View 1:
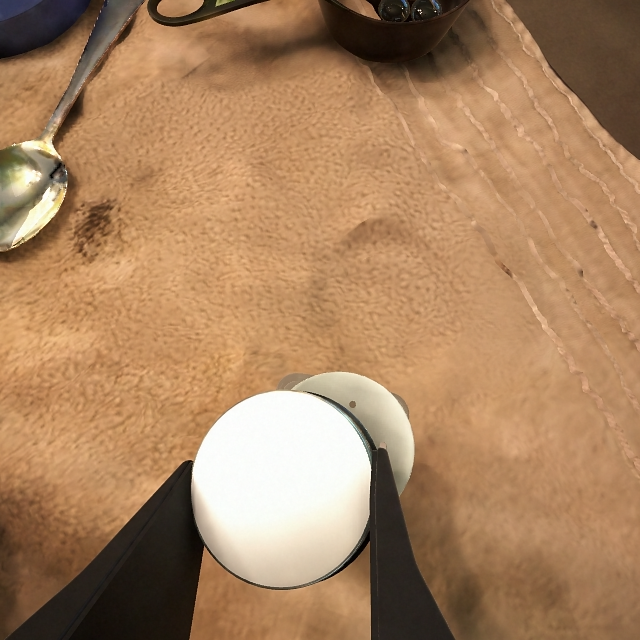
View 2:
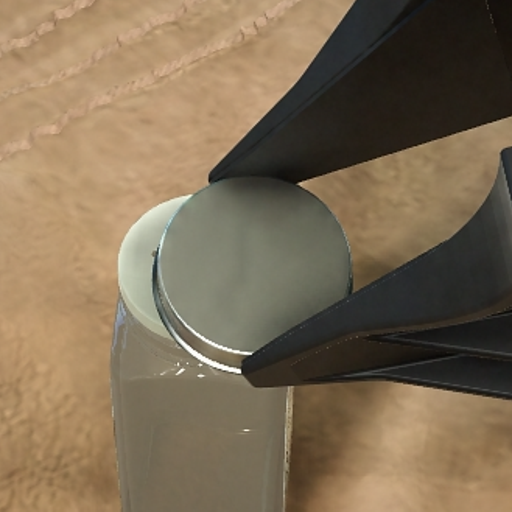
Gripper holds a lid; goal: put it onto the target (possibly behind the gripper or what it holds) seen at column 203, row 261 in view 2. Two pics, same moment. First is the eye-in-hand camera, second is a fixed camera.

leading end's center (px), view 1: (290, 484)
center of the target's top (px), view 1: (340, 445)
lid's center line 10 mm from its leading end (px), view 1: (279, 485)
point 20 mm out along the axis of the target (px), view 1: (348, 438)
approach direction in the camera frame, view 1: [-0.06, 0.29, 0.96]
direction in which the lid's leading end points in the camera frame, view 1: [0.18, 0.26, 0.95]
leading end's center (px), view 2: (252, 280)
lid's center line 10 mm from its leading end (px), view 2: (255, 263)
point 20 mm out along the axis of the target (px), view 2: (201, 208)
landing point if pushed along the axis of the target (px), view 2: (252, 303)
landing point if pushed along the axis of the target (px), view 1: (290, 484)
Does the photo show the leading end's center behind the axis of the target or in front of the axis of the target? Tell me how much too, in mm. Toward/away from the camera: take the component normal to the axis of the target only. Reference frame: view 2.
in front, 11.6 mm
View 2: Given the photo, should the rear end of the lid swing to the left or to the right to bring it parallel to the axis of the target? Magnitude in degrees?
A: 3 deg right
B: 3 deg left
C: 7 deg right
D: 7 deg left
B
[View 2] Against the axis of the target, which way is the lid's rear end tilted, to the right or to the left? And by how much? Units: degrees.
right, 3 deg
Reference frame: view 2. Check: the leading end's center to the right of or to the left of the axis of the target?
right
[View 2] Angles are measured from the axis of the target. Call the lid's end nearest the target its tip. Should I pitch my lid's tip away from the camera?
No.
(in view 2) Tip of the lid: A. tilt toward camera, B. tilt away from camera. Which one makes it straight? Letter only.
A
